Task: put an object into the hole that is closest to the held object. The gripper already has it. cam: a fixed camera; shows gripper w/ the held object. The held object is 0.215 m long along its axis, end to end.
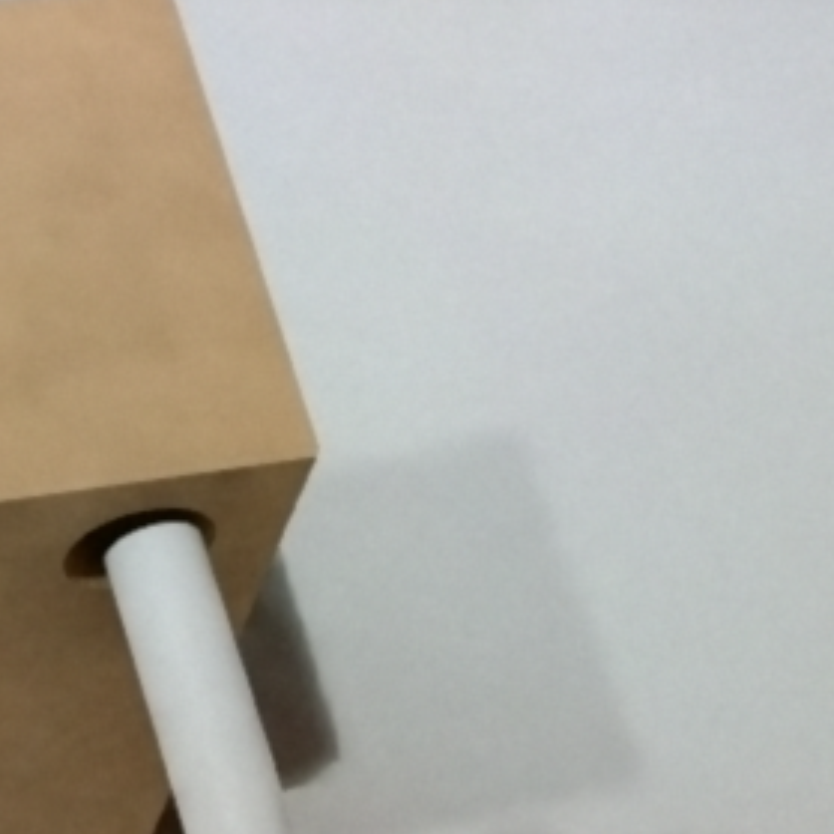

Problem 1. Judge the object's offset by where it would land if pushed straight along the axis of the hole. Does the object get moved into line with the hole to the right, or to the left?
left
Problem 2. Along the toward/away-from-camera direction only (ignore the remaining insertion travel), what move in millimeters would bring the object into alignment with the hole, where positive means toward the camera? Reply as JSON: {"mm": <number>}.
{"mm": -3.0}
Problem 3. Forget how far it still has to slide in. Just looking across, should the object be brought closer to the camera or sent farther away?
farther away
